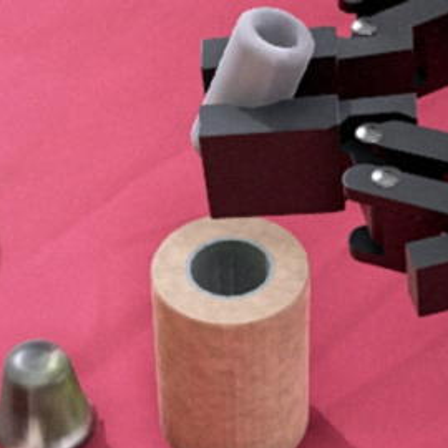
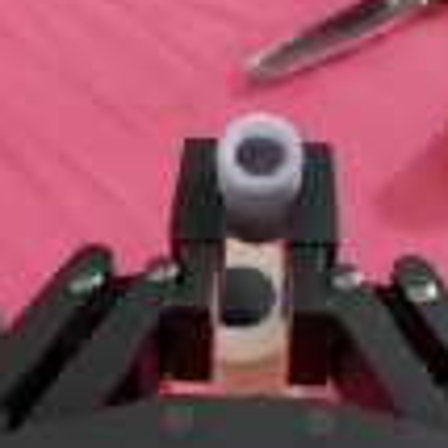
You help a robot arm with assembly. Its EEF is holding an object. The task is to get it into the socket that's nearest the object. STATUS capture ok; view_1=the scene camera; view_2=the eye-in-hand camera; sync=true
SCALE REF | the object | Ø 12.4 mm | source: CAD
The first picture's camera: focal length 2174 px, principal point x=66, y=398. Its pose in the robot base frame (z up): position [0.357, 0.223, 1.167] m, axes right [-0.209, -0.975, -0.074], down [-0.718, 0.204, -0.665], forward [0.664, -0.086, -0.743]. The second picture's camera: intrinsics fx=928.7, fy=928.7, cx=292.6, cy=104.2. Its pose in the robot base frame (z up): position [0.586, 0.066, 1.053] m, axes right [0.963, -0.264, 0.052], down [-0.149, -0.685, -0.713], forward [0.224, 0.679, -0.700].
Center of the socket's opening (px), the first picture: x=229, y=267
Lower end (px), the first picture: x=226, y=148
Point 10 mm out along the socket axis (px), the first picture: x=228, y=224
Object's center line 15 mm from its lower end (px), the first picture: x=256, y=79
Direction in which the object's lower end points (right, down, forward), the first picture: [-0.26, 0.63, 0.73]
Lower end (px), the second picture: x=257, y=211
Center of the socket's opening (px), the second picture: x=239, y=295
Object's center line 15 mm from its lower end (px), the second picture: x=258, y=177
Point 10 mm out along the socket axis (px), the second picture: x=240, y=263
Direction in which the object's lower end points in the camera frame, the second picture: [-0.05, 0.44, 0.90]
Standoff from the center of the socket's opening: 24.4 mm
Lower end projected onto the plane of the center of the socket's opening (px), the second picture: x=253, y=295
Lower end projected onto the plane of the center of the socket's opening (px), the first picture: x=229, y=257
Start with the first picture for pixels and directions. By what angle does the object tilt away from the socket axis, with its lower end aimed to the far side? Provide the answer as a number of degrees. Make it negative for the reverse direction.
0
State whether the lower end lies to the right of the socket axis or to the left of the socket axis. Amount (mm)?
0.1 mm left
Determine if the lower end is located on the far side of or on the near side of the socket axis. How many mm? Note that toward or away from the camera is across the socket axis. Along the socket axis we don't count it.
2.5 mm to the far side
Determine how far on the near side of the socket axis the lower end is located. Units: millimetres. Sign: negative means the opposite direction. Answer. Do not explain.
-2.5
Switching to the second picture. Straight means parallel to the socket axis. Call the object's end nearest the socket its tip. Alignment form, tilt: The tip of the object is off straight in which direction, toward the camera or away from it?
The tip is off straight by 19° away from the camera.
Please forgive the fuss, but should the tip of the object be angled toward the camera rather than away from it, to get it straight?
Yes
